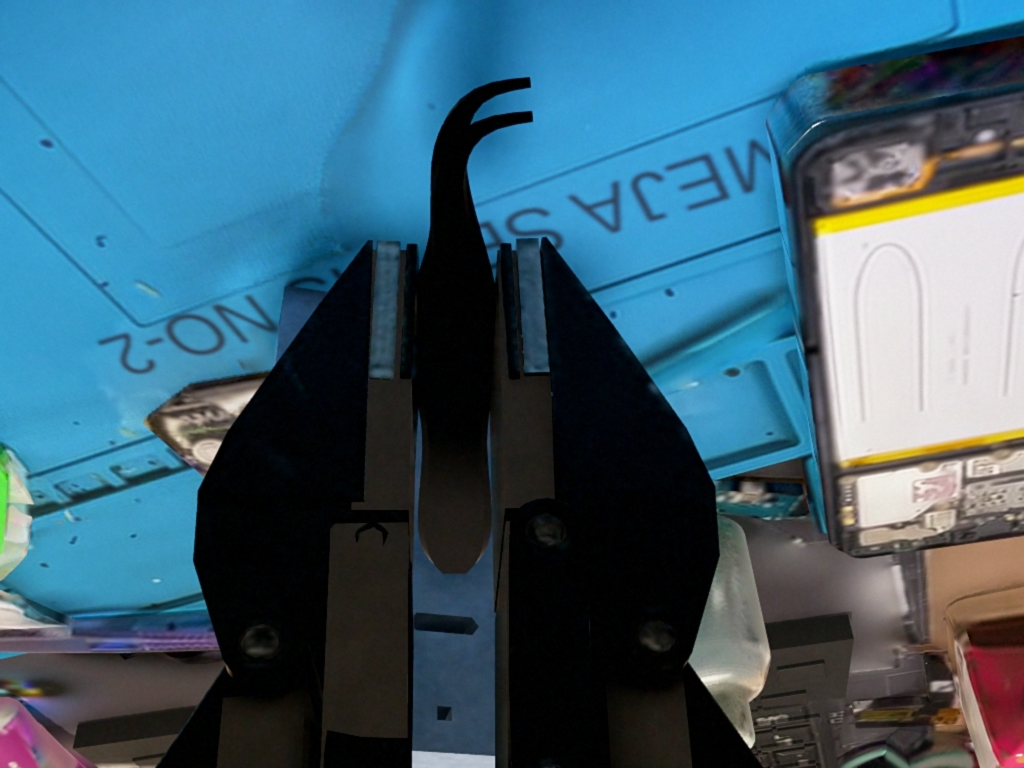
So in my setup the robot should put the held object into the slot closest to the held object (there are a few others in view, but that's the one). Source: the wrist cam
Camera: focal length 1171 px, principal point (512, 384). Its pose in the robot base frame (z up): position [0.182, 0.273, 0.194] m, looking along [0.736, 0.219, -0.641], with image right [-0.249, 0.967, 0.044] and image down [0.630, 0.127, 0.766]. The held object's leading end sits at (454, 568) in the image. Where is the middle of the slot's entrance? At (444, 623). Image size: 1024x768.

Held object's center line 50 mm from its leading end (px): (455, 401)
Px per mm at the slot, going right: 5.2
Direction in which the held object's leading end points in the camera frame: [-0.04, 0.60, 0.80]
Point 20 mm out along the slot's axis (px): (467, 570)
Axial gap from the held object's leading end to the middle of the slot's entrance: 24.0 mm
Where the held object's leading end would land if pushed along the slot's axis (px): (427, 633)
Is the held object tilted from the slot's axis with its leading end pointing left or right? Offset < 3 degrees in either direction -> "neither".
Right
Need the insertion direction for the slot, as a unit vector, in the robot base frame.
[1.00, 0.00, 0.00]
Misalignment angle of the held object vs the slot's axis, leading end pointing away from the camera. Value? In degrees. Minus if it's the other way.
7
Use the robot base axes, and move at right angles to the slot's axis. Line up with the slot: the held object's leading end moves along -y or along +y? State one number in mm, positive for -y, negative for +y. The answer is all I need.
-3.2
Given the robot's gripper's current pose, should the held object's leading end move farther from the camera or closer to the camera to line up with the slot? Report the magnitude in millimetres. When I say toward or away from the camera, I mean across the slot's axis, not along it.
Farther, 3.3 mm
